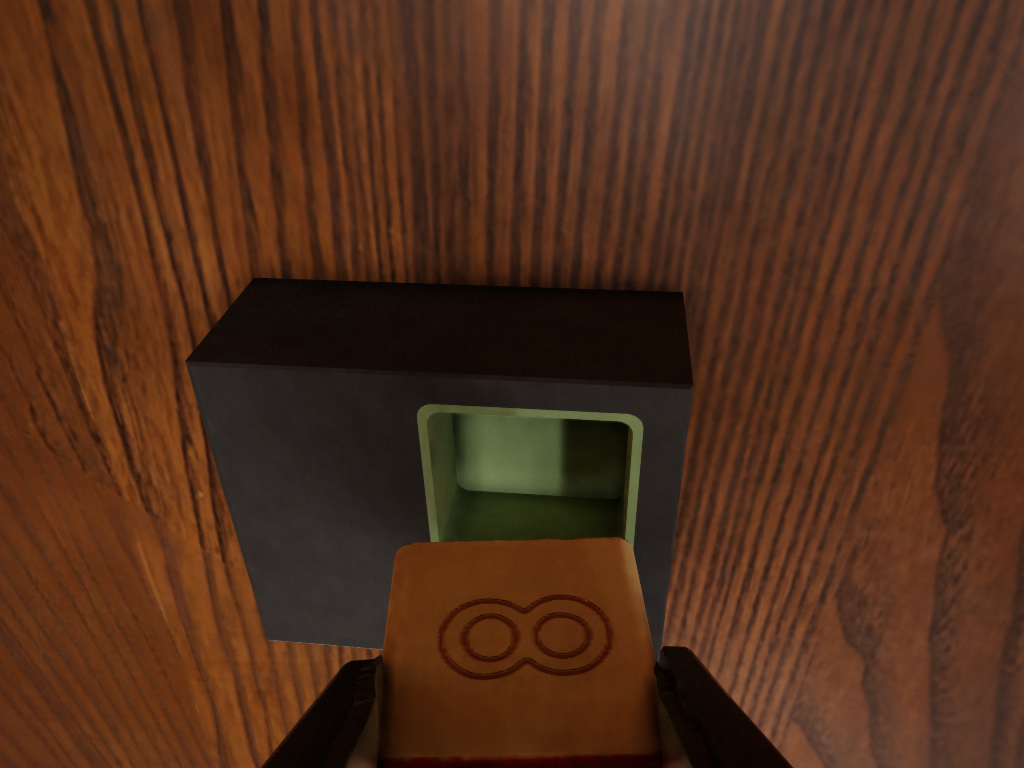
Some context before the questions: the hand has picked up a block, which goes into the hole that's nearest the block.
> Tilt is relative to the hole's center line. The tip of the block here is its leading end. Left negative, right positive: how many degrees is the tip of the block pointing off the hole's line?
-8.0°
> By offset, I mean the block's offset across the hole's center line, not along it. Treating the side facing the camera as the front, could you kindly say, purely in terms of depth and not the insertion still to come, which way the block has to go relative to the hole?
Toward the back
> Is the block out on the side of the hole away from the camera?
No
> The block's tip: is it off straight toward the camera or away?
Away, by 1.5°.
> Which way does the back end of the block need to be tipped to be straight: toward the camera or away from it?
The back end needs to be tipped away from the camera.
